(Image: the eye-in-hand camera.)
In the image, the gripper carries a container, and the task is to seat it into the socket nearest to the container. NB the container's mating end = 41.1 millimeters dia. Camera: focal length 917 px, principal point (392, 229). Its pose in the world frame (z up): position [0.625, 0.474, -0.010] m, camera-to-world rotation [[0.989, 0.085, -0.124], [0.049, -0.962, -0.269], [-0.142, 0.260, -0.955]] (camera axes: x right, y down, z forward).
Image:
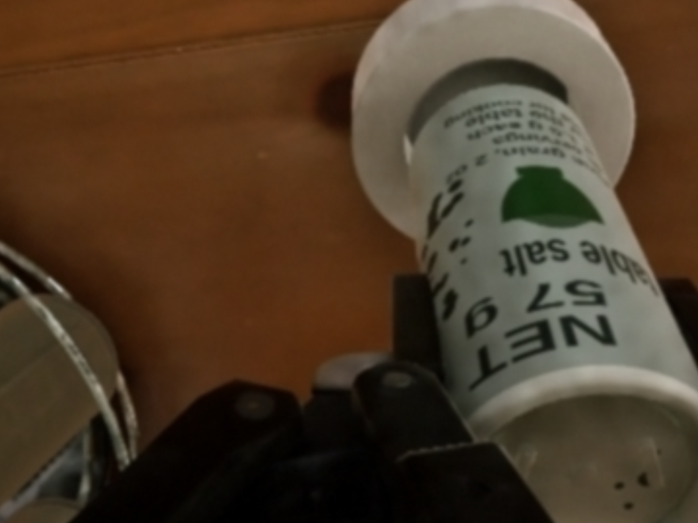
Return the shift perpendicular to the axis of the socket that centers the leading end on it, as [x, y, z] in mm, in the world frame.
[0.7, -1.5, -0.6]
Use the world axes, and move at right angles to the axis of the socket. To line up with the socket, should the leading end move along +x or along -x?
+x
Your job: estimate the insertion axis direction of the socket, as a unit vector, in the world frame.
[-0.18, 0.29, -0.94]
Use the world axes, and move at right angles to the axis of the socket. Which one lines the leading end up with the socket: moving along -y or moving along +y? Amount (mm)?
-y, 1.5 mm
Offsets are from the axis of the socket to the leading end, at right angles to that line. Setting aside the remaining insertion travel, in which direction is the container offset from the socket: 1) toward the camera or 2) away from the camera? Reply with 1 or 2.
1
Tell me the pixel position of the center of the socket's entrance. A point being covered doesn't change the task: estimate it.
(493, 140)
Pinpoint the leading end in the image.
(499, 166)
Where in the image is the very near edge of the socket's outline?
(471, 61)
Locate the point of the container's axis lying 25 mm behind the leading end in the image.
(514, 224)
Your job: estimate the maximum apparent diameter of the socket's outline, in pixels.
179 px
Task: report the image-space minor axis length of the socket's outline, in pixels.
156 px
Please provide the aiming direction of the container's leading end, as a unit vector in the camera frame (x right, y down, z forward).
[-0.03, -0.53, 0.85]
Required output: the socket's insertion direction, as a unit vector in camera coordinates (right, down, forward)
[-0.03, -0.54, 0.84]
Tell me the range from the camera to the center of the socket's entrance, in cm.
22.4 cm
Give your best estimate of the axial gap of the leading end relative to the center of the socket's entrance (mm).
15.8 mm
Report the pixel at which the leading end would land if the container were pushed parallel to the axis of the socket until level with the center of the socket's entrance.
(490, 134)
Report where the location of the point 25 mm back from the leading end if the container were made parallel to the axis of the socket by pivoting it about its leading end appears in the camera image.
(515, 225)
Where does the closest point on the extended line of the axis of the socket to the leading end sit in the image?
(501, 172)
